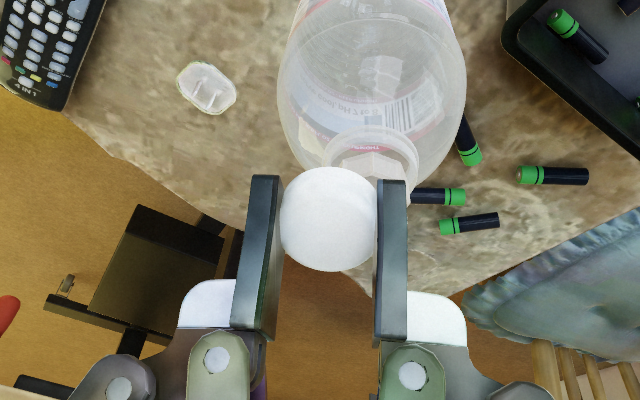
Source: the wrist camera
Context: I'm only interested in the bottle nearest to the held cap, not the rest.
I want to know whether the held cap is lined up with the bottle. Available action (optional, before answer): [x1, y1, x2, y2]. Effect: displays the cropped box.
[160, 100, 440, 380]
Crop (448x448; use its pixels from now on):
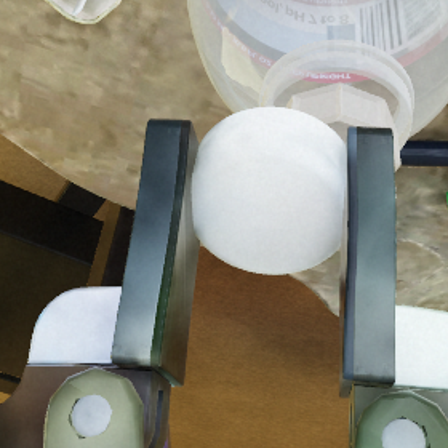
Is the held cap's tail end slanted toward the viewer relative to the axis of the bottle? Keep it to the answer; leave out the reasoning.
Yes
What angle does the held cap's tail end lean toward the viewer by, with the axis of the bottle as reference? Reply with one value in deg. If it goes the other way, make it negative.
11
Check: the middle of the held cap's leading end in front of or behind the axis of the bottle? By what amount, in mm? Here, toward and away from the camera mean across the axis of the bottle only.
0.8 mm behind
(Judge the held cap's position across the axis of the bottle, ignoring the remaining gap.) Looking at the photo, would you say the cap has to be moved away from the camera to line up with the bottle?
No
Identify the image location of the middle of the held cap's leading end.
(273, 176)
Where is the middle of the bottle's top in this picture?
(335, 161)
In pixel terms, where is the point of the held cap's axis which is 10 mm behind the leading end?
(268, 213)
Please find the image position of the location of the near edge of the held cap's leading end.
(274, 105)
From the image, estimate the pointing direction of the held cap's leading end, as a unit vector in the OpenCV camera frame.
[0.09, -0.56, 0.82]
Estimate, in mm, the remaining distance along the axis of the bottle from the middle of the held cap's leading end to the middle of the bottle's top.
3.1 mm
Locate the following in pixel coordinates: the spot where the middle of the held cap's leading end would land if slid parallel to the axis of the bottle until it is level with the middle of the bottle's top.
(274, 162)
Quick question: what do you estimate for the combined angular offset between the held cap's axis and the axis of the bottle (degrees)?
11
